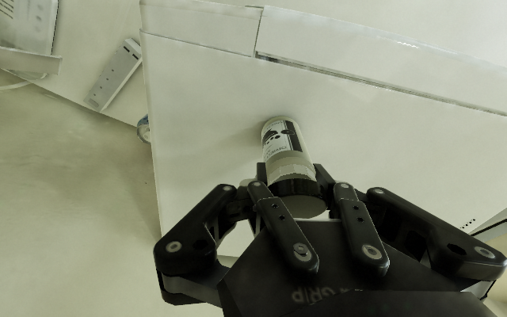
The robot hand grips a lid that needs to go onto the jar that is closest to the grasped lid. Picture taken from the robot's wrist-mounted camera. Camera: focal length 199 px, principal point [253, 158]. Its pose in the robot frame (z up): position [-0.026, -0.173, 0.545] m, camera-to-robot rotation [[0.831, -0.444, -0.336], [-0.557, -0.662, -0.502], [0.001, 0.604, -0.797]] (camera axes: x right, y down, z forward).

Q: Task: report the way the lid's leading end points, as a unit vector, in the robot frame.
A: [0.16, 0.20, -0.97]

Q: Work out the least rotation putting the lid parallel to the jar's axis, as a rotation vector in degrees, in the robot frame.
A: [-12, 9, 0]

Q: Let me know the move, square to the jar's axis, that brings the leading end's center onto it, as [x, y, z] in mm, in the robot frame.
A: [-0.9, -2.6, 0.0]

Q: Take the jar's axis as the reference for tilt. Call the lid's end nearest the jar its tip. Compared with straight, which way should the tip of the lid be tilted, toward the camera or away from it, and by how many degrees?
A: Away from the camera, 14°

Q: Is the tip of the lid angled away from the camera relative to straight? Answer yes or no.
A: no

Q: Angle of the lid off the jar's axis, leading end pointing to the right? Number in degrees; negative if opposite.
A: 5

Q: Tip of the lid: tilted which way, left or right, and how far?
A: 5° to the right

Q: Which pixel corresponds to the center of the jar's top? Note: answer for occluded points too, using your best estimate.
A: [292, 190]

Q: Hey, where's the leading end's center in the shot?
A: [293, 194]

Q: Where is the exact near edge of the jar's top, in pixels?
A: [288, 172]

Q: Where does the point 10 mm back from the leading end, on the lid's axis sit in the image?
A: [294, 207]

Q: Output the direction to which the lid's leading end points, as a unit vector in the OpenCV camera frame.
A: [0.02, -0.79, 0.61]

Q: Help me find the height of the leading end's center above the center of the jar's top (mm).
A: 6

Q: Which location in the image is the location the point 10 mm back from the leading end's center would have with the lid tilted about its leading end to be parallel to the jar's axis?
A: [295, 205]

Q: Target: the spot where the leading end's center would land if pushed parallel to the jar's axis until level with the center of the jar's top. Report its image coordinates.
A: [291, 188]
